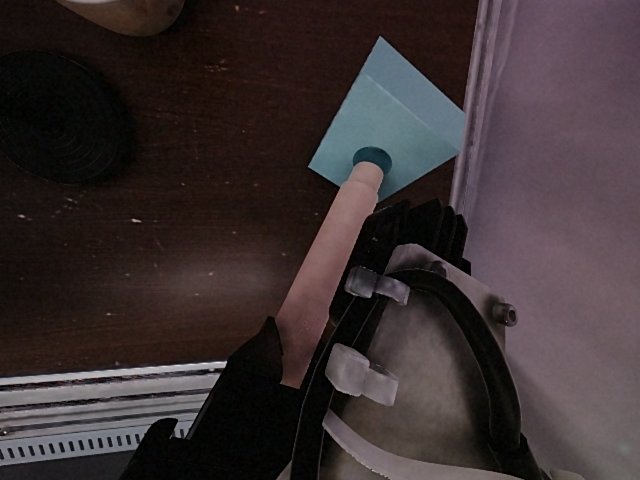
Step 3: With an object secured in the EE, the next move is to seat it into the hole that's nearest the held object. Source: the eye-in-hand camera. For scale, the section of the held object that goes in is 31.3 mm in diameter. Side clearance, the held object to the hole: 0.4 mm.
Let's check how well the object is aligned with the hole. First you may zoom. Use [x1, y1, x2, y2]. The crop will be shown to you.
[250, 110, 450, 310]
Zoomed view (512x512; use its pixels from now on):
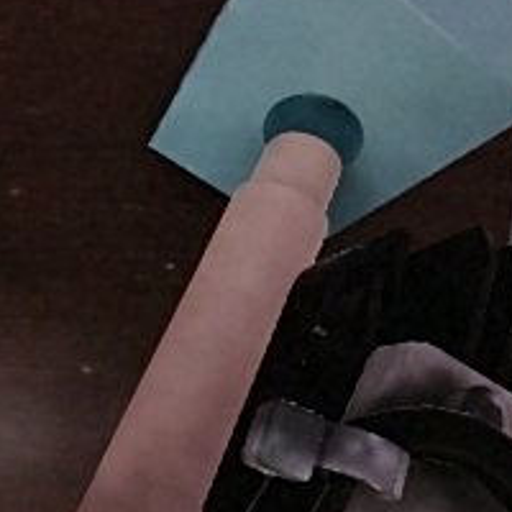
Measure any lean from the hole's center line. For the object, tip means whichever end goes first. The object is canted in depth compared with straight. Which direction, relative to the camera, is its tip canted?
Toward the camera
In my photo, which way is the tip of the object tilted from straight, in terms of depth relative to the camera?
Toward the camera
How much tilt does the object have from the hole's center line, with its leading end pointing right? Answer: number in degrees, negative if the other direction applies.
4
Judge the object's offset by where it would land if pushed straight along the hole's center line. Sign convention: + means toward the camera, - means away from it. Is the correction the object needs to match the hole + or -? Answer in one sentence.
The correction is +.
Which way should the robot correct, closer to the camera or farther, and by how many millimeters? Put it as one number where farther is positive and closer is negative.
-3 mm
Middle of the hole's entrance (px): [311, 137]
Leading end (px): [305, 156]
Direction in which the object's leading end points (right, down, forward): [0.42, -0.89, 0.17]
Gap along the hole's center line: 5 mm
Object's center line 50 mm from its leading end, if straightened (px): [258, 286]
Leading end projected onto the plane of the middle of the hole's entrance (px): [309, 145]
